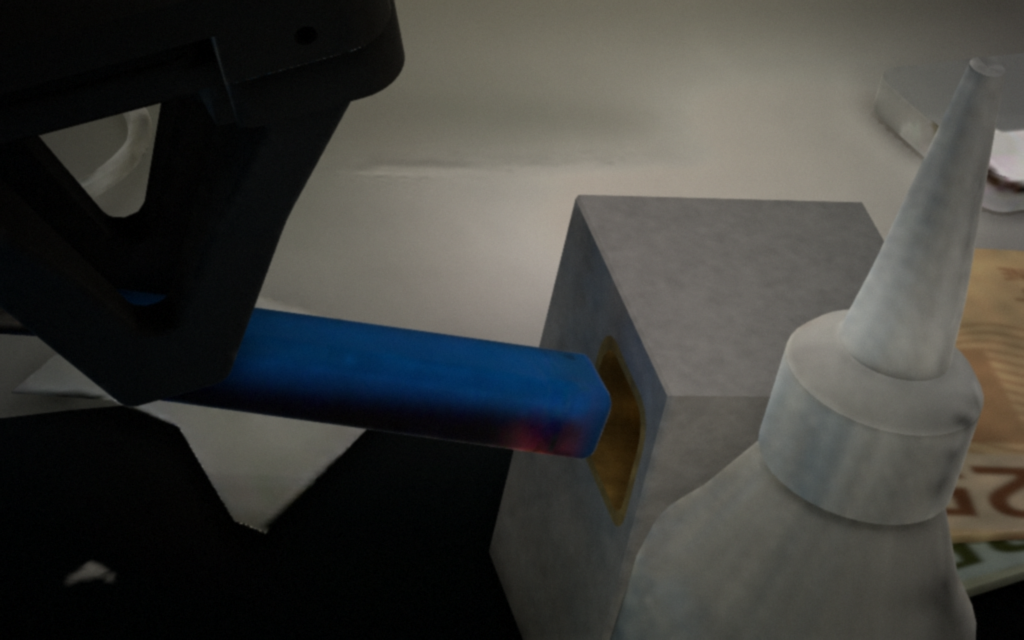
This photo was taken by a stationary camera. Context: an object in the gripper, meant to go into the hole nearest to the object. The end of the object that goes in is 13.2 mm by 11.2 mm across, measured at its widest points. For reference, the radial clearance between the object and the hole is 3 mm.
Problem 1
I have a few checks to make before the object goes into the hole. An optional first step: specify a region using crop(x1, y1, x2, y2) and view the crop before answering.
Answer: crop(110, 70, 680, 640)
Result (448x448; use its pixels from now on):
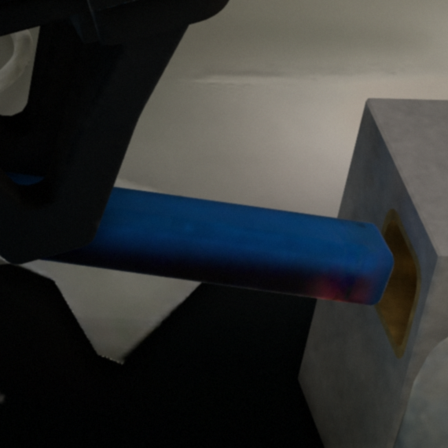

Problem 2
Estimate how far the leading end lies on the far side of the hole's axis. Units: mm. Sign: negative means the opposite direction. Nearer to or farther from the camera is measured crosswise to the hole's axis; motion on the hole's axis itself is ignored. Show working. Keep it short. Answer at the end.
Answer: Leading end at (381, 265), hole at (395, 281)
Gap along the axis ≈ 4.3 mm
Pushed straight in, it lands at (404, 265)
Its miss has a component of 8.8 px to the near side
Scale that way ≈ 1.95 px/mm
Offset = 8.8 / 1.95 = 4.5 mm
Answer: -4.5

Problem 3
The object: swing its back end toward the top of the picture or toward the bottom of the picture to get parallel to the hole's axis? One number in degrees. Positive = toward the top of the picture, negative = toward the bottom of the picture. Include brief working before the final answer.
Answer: Leading end at (381, 265)
50 mm back along its center line: (115, 228)
If it were straight, that would be at (102, 262)
The difference has a component of 34.3 px toward the top of the picture
At about 5.95 px/mm, that's 34.3 / 5.95 = 5.8 mm
Its back end leans asin(5.8 / 50) = 7° that way, so its leading end points toward the bottom of the picture
Answer: -7

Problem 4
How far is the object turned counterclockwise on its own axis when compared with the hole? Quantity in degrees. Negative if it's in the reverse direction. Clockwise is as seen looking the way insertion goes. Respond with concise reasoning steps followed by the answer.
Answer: Across its leading end, its midline runs from (371, 291) to (391, 239)
Matched to the hole, that would run from (370, 289) to (392, 241)
So it's rolled about 6° counterclockwise
Answer: +6

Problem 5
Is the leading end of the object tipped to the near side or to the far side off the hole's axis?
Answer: Far side

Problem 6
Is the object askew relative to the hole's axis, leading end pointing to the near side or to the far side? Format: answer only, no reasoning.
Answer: Far side

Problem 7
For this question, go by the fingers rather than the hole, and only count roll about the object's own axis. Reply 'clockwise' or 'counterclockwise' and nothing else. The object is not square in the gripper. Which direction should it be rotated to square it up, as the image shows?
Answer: clockwise

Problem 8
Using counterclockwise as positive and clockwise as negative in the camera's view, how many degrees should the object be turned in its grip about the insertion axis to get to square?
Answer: -13°

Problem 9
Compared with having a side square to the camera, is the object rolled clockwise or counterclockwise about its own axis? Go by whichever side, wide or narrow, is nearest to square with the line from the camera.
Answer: Clockwise

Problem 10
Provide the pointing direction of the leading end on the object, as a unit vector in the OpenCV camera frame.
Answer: [0.90, 0.13, 0.42]

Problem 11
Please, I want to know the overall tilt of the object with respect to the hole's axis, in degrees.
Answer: 9 degrees
